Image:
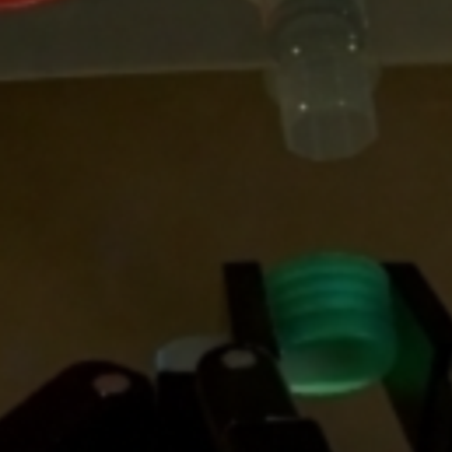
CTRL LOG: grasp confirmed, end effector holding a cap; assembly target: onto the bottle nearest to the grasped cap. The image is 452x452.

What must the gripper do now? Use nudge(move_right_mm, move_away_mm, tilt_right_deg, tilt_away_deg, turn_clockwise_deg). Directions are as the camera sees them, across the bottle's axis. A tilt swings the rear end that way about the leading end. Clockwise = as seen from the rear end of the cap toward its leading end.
nudge(5.4, -2.4, -1, 2, 0)
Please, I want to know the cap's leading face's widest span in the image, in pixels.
137
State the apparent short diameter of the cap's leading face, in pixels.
67
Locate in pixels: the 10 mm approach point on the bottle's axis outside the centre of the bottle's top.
[336, 171]
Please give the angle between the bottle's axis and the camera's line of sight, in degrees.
53
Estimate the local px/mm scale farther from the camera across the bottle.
2.9
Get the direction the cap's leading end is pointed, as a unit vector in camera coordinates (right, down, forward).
[-0.01, -0.82, 0.57]
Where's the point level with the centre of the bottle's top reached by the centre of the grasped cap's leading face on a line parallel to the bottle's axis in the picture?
[305, 142]
